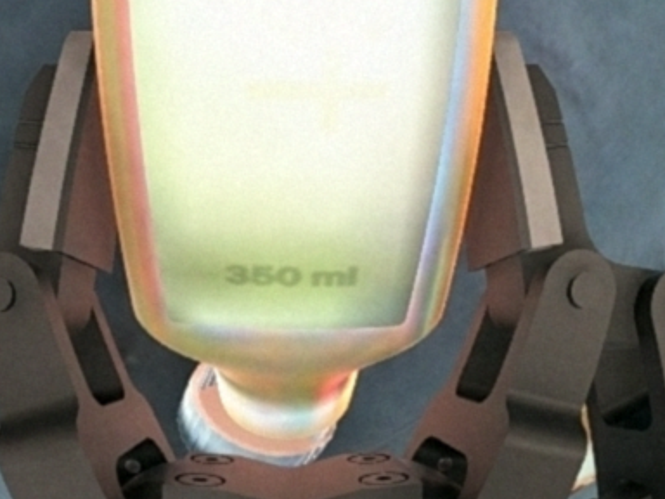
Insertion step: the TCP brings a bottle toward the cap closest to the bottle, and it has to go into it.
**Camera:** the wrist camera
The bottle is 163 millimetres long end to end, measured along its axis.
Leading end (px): [285, 387]
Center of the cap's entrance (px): [265, 398]
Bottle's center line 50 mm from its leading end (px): [289, 244]
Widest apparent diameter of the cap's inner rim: 140 px
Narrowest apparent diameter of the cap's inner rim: 90 px
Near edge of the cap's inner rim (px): [239, 442]
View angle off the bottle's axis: 36 degrees
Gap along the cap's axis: 7 mm
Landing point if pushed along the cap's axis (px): [275, 404]
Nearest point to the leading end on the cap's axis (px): [275, 381]

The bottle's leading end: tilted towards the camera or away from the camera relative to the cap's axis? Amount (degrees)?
Away, 15 degrees

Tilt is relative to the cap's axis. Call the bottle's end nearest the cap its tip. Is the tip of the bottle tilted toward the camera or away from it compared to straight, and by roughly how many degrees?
Away from the camera, 15°

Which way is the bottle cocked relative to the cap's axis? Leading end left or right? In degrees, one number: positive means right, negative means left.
15

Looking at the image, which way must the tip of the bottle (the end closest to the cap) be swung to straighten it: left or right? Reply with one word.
left
